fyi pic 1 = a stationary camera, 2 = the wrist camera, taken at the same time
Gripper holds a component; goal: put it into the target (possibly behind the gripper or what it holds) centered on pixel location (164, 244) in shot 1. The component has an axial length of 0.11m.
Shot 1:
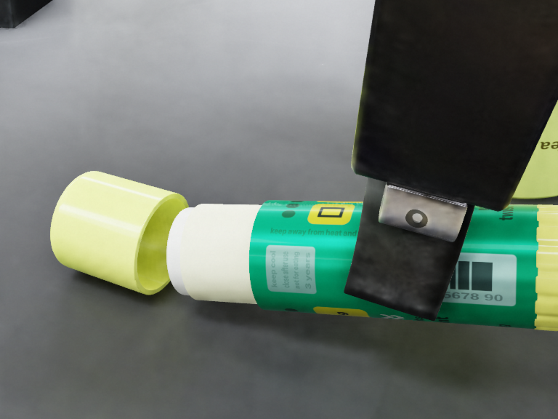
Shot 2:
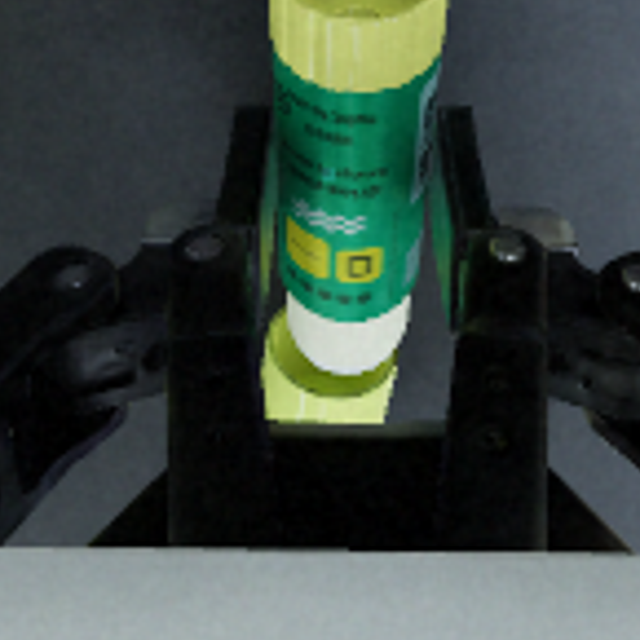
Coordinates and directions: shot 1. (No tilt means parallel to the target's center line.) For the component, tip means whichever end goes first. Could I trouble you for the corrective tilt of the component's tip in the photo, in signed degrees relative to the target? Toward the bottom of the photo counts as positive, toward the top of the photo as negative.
-13°
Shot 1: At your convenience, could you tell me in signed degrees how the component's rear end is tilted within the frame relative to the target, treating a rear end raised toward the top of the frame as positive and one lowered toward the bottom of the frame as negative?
+13°
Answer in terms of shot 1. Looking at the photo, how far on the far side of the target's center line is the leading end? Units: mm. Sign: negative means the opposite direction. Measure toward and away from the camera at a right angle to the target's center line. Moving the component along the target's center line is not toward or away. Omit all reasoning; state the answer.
-3
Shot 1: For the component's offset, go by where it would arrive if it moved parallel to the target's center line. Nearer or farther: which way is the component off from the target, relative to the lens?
Nearer
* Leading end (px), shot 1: (186, 251)
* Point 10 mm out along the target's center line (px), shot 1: (194, 253)
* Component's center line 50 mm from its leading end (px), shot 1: (358, 258)
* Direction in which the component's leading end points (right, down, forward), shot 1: [-0.94, -0.02, 0.33]
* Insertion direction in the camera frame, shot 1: [-0.91, -0.25, 0.33]
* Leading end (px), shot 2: (346, 323)
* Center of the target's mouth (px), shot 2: (333, 343)
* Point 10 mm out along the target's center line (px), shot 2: (339, 312)
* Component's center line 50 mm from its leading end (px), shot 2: (351, 185)
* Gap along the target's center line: 9 mm
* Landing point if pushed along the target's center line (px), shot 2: (341, 349)
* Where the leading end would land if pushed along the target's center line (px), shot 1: (160, 243)
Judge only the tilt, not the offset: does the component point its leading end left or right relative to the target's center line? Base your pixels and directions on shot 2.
Right
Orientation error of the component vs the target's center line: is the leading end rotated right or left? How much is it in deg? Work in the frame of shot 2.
Right, 5°
